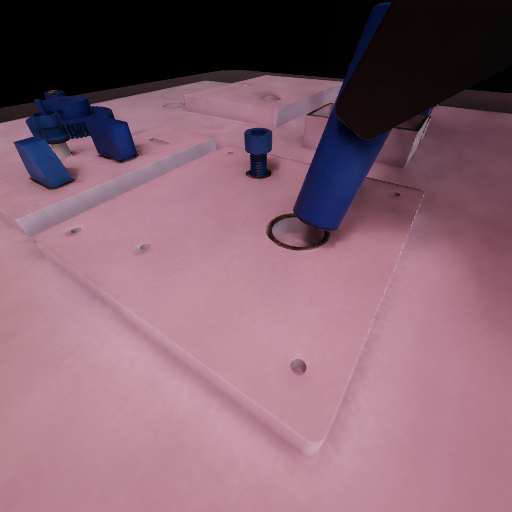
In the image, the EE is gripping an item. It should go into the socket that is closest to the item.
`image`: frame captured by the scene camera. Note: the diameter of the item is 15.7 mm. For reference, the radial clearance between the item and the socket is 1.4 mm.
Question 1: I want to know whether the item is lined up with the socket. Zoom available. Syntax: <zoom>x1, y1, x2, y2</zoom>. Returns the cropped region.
<zoom>170, 80, 390, 300</zoom>
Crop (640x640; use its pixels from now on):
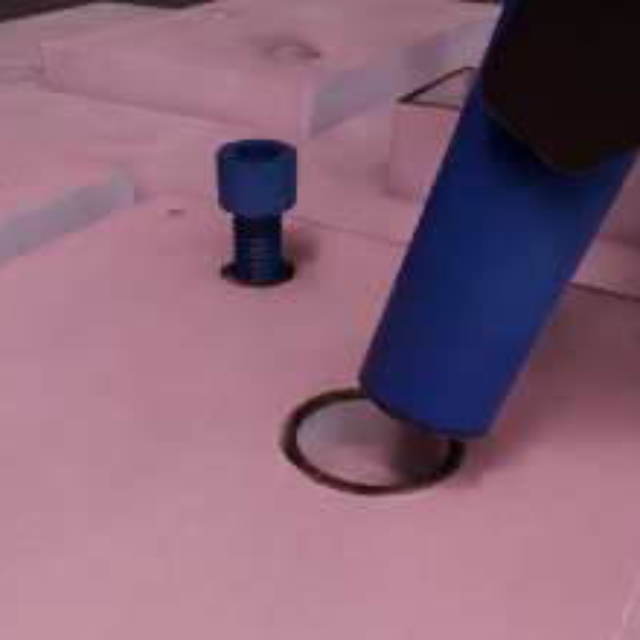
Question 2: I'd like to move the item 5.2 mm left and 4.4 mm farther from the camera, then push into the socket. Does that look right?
No. Tilt the item's top 14.8° left and 9.2° closer to the camera, pivoting on its lower end. Then make that move, and slide it straight in.
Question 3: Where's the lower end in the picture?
(423, 402)
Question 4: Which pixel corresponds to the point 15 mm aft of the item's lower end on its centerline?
(484, 270)
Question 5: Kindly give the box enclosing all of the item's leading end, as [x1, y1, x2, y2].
[356, 366, 491, 442]
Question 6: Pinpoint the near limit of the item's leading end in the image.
(424, 434)
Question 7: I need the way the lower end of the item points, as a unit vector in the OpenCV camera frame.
[-0.27, 0.78, 0.57]
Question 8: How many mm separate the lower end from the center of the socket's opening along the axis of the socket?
8.6 mm
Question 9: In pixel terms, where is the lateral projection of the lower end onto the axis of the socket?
(379, 376)
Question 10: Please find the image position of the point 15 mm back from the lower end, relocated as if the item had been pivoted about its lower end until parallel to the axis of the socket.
(445, 270)
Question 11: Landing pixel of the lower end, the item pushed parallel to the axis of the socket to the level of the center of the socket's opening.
(413, 463)
